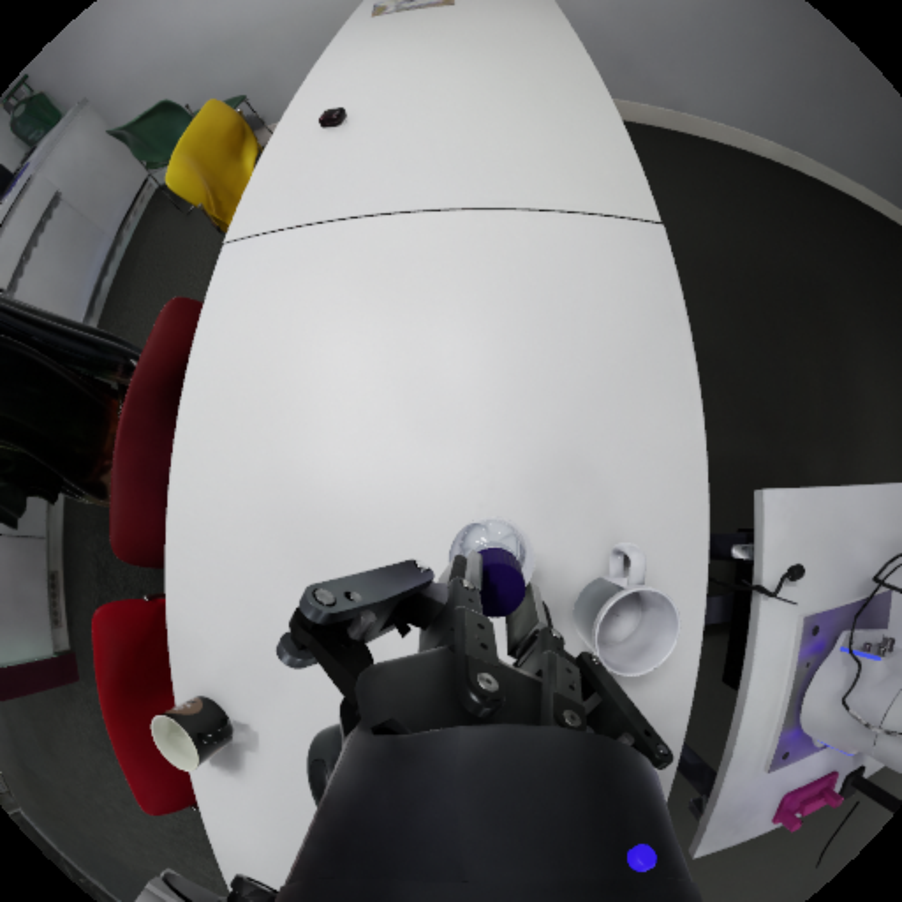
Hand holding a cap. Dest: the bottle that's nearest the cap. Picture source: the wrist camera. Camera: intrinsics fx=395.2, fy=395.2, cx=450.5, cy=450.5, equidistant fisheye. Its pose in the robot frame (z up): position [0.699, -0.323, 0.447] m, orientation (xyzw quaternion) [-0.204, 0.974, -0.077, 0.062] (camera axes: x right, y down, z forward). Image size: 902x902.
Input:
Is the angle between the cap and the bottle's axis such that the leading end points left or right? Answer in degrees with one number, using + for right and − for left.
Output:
-1.9
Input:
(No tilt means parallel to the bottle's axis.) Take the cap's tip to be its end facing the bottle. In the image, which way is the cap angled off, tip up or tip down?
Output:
Tip up
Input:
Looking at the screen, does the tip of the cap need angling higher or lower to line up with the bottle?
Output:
Lower
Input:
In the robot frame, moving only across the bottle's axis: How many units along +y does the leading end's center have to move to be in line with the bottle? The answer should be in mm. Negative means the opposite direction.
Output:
0
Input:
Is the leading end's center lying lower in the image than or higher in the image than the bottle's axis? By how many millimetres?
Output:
0 mm
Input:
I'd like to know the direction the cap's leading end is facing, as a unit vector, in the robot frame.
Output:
[0.13, -0.21, -0.97]
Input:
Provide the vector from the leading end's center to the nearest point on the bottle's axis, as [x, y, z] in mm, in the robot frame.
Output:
[-0.5, 0.2, 0.0]
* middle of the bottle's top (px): (492, 566)
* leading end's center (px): (493, 572)
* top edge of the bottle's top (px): (492, 541)
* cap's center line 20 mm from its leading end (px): (494, 587)
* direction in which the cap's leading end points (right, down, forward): [0.05, -0.07, 1.00]
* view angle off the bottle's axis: 6.7 deg
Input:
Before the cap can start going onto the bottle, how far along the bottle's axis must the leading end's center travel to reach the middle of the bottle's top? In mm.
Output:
Unclear when looking along the axis: roughly 23 to 49 mm. A side view would help.
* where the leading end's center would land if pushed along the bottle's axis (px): (492, 565)
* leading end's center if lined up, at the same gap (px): (493, 573)
